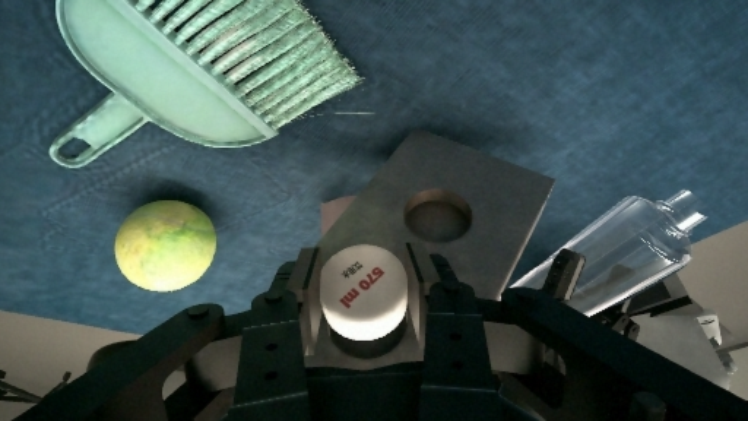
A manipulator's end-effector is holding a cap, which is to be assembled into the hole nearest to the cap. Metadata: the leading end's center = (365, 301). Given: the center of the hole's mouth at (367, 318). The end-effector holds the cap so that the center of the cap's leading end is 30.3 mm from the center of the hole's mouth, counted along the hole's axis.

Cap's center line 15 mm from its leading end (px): (362, 283)
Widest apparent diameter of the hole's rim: 81 px
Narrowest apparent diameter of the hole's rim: 75 px
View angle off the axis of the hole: 23.6°
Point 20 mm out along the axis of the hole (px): (363, 299)
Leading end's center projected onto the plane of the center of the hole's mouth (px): (369, 331)
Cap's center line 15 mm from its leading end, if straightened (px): (362, 283)
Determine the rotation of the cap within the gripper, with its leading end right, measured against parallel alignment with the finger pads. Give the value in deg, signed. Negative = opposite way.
2.5
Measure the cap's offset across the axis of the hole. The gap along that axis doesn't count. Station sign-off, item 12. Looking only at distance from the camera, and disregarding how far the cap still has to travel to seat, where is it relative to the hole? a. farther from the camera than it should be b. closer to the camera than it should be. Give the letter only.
b
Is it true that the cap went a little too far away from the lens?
No
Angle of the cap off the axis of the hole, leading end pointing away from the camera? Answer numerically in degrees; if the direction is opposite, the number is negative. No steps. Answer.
0.2
